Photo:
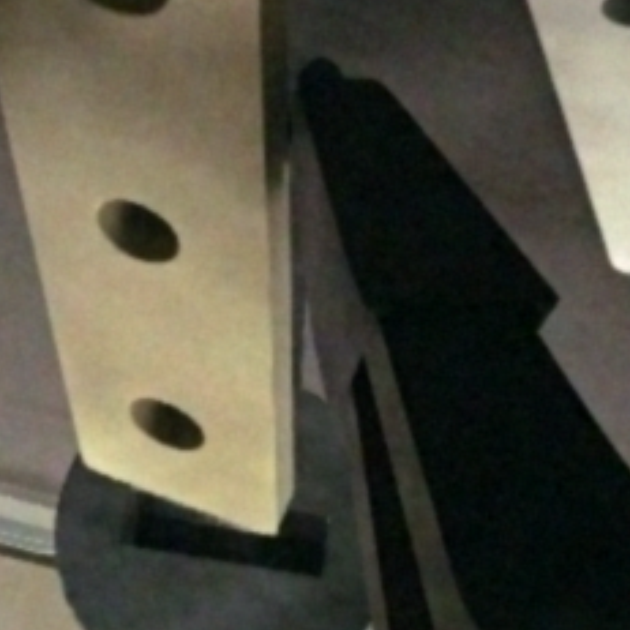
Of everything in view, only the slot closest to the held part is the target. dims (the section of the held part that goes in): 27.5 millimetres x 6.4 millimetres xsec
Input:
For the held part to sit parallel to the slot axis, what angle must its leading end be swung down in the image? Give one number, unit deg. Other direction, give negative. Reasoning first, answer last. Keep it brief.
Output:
Leading end at (188, 484)
50 mm back along its center line: (162, 247)
If it were straight, that would be at (162, 355)
The difference has a component of 113.5 px up in the image
At about 8.99 px/mm, that's 113.5 / 8.99 = 12.6 mm
Its back end leans asin(12.6 / 50) = 15° that way, so its leading end points down in the image
Answer: -15
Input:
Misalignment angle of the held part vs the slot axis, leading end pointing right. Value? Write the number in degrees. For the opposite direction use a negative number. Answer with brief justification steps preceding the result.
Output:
Leading end at (188, 484)
50 mm back along its center line: (162, 247)
If it were straight, that would be at (162, 355)
The difference has a component of 0.5 px left
At about 9.63 px/mm, that's 0.5 / 9.63 = 0.1 mm
Its back end leans asin(0.1 / 50) = 0° that way
Answer: 0
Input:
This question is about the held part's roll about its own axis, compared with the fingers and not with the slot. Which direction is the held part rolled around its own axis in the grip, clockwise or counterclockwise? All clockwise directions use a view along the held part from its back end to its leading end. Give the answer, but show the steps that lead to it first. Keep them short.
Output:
Across its leading end, its midline runs from (97, 451) to (284, 517)
Square in the fingers, that would run from (87, 489) to (290, 478)
So it's rolled about 25° clockwise
Answer: Clockwise
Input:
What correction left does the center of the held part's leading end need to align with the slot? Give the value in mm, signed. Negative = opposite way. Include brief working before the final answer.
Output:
Leading end at (188, 484), slot at (223, 530)
Gap along the axis ≈ 29.0 mm
Pushed straight in, it lands at (199, 535)
Its miss has a component of 24.4 px left
Scale that way ≈ 6.77 px/mm
Offset = 24.4 / 6.77 = 3.6 mm
Answer: -3.6
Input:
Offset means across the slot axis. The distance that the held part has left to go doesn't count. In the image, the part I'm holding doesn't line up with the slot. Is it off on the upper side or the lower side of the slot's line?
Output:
lower
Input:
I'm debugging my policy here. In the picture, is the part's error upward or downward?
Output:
Downward
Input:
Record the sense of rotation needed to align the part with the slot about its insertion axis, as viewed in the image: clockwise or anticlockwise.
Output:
anticlockwise
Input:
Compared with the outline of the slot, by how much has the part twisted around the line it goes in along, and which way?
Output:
Clockwise, 13°.
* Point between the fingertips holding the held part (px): (133, 103)
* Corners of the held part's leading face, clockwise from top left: (107, 432), (293, 497), (275, 539), (87, 471)
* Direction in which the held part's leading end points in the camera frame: [0.08, 0.65, 0.76]
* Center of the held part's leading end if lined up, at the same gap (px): (216, 478)
